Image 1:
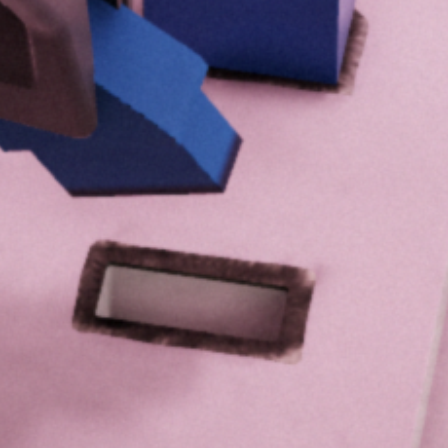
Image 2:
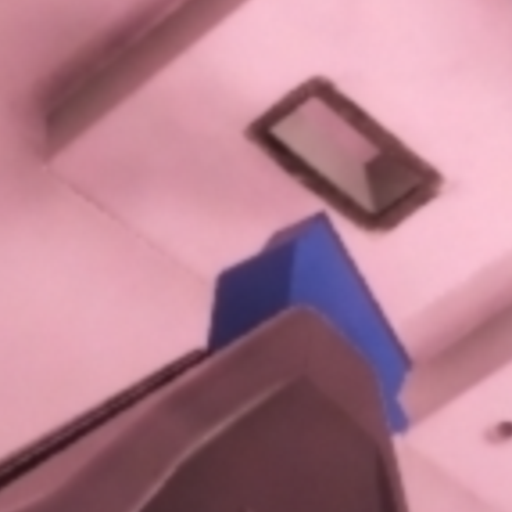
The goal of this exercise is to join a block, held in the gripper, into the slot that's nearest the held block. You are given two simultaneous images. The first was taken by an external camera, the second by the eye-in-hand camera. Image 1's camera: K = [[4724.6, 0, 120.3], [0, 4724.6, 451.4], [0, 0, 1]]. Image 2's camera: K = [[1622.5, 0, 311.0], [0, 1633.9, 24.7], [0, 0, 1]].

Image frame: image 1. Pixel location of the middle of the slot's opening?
[191, 301]
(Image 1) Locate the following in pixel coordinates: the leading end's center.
[156, 168]
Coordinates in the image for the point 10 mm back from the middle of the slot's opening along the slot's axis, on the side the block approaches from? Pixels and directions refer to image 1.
[191, 242]
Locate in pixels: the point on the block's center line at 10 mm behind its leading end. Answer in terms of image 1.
[107, 111]
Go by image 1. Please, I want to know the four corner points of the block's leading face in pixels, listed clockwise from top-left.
[90, 144], [243, 139], [224, 193], [71, 197]
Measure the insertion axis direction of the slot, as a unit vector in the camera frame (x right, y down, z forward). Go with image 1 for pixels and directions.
[0.02, 0.57, 0.82]
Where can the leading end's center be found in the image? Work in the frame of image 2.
[342, 298]
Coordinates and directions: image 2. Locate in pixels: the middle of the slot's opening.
[346, 159]
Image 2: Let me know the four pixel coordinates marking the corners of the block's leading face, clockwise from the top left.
[272, 233], [324, 209], [413, 363], [360, 384]
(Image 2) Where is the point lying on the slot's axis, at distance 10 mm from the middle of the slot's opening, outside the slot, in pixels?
[356, 218]
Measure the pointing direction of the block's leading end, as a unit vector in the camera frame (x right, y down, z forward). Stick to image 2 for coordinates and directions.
[0.27, -0.28, 0.92]
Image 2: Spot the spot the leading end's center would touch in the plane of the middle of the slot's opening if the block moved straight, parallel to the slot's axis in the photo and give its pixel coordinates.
[318, 152]
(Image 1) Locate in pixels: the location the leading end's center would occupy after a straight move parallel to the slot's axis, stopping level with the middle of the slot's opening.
[159, 308]
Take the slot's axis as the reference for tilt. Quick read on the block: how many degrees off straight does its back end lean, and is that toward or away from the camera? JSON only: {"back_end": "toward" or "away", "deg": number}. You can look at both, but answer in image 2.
{"back_end": "toward", "deg": 22}
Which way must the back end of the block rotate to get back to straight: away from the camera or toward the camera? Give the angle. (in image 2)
Away from the camera, 22°
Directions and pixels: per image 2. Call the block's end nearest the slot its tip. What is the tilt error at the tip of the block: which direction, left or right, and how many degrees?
Right, 18°
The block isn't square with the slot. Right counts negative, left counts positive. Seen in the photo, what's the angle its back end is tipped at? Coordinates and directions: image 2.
18°
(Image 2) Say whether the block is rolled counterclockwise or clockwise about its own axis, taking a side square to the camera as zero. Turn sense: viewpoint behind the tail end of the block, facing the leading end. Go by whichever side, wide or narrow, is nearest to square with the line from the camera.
clockwise
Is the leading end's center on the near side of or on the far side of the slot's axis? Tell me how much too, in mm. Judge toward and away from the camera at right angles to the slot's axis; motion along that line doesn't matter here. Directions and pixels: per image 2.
near side, 1.8 mm
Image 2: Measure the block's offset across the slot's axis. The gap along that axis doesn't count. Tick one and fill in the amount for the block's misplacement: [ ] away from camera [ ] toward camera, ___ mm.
Toward camera, 1.8 mm
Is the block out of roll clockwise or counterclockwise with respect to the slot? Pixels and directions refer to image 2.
clockwise
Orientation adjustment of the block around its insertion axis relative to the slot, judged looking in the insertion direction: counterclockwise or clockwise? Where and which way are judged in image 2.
counterclockwise
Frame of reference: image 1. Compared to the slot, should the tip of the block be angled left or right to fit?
Left.
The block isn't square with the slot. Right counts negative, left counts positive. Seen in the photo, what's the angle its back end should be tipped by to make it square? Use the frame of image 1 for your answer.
-28°
